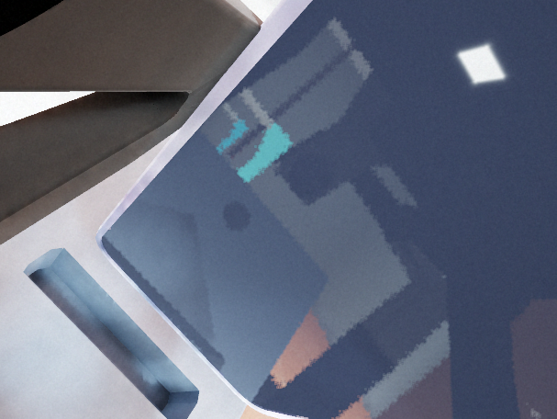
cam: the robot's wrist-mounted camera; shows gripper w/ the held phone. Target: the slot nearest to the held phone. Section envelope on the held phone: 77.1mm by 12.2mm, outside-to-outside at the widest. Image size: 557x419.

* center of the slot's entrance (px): (119, 337)
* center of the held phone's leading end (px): (186, 316)
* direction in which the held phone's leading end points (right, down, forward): [-0.57, 0.33, 0.75]
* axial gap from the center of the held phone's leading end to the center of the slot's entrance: 30.9 mm
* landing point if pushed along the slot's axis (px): (148, 331)
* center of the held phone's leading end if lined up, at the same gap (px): (153, 323)
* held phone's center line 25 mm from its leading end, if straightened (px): (228, 300)
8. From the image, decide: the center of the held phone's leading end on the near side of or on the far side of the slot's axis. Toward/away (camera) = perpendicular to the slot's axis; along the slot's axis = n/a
far side
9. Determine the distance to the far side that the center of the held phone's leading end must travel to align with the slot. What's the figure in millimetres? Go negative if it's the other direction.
-10.7
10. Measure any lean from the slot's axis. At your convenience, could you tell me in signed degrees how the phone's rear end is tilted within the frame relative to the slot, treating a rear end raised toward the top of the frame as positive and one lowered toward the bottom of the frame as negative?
-4°
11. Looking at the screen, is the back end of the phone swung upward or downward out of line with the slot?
downward
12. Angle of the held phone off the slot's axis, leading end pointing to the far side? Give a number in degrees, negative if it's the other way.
6
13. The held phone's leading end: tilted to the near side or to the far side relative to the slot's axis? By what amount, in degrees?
far side, 6°
